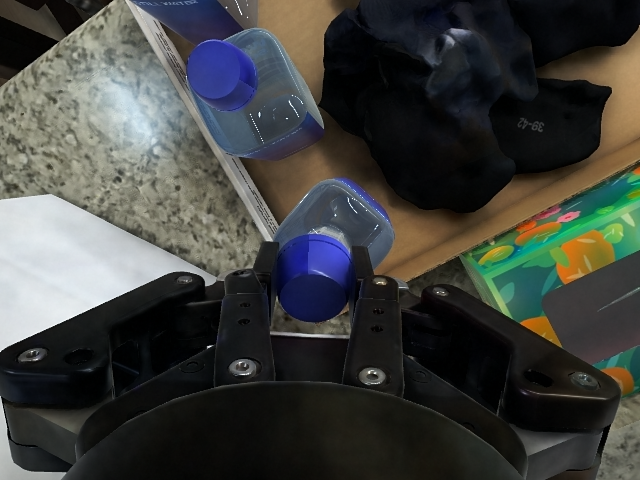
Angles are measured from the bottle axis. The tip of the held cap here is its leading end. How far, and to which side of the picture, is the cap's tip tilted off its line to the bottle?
6.2° to the left

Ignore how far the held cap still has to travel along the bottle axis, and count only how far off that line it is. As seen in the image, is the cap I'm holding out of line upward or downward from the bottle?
upward

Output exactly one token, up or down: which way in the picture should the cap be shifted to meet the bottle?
down

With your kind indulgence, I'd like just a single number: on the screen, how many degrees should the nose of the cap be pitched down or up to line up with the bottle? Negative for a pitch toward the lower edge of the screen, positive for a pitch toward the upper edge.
-27.3°
